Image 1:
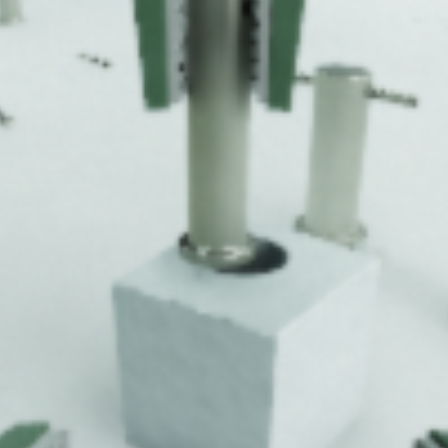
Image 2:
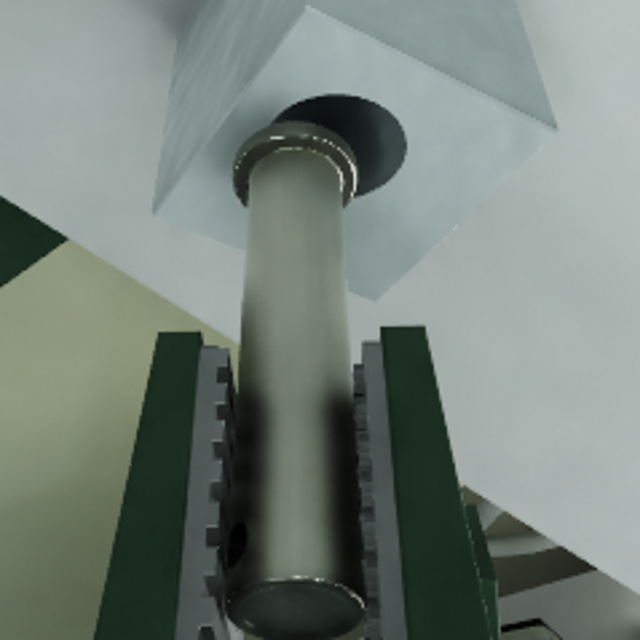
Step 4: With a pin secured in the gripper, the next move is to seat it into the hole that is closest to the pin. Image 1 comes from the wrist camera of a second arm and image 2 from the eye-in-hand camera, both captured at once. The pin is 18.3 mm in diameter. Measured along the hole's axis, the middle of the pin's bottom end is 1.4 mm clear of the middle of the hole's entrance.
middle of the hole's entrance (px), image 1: [243, 255]
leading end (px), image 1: [217, 253]
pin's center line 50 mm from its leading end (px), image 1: [219, 46]
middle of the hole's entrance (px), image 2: [334, 149]
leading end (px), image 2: [295, 167]
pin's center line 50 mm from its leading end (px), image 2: [295, 476]
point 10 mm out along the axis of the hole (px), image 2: [336, 198]
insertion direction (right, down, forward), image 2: [0.02, -0.66, 0.75]
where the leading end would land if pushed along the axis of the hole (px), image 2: [294, 161]
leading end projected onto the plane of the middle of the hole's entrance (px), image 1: [217, 258]
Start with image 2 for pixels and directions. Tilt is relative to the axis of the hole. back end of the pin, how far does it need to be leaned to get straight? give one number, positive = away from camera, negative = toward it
+3°
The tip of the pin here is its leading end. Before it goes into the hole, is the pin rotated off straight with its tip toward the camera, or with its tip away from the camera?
It's rotated with its tip away from the camera.
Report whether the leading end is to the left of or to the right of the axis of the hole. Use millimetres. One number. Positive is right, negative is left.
-5.9
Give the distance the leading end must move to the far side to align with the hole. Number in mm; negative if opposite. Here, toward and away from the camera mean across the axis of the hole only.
-2.1
